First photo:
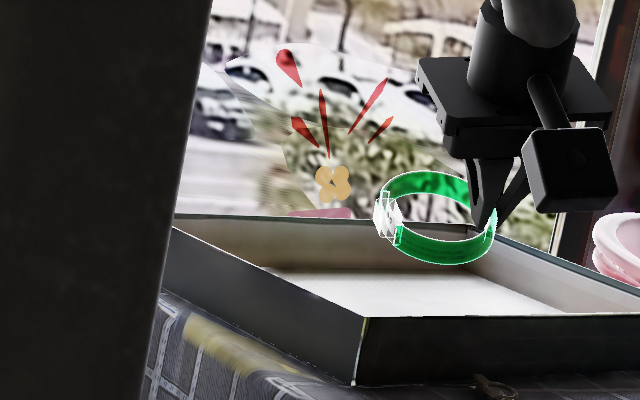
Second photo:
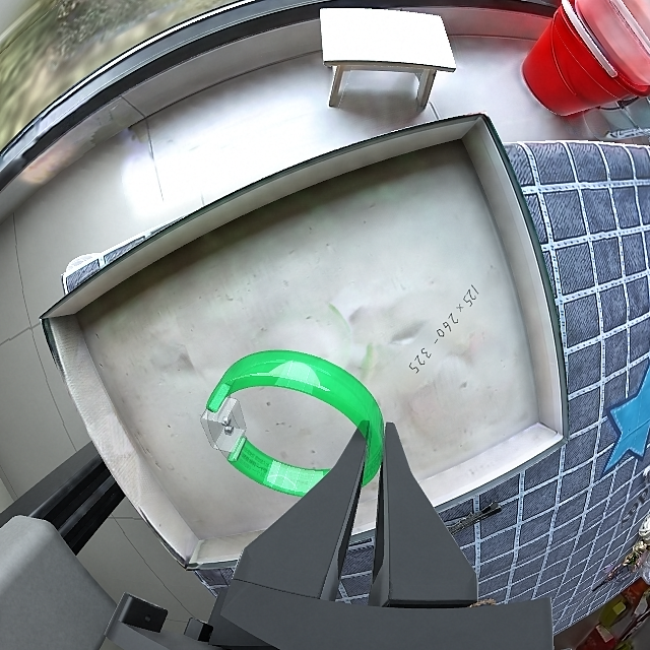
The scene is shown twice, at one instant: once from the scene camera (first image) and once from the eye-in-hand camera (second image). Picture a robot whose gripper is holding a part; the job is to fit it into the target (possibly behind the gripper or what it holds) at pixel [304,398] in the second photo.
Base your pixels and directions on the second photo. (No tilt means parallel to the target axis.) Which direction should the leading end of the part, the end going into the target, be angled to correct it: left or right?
left
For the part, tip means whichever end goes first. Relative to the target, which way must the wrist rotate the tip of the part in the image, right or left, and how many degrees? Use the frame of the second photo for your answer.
Left, 6 degrees
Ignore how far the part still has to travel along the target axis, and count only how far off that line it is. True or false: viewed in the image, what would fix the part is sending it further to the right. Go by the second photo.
True
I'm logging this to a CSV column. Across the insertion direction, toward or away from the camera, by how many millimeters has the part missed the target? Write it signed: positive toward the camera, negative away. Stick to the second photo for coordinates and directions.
-2.2
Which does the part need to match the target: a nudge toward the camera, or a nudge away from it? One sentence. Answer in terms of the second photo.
It needs a nudge toward the camera.
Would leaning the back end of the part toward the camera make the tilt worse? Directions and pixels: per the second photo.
No
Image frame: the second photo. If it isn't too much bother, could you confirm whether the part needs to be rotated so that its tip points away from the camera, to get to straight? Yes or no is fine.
Yes
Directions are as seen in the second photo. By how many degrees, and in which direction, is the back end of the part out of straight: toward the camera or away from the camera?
25°, away from the camera
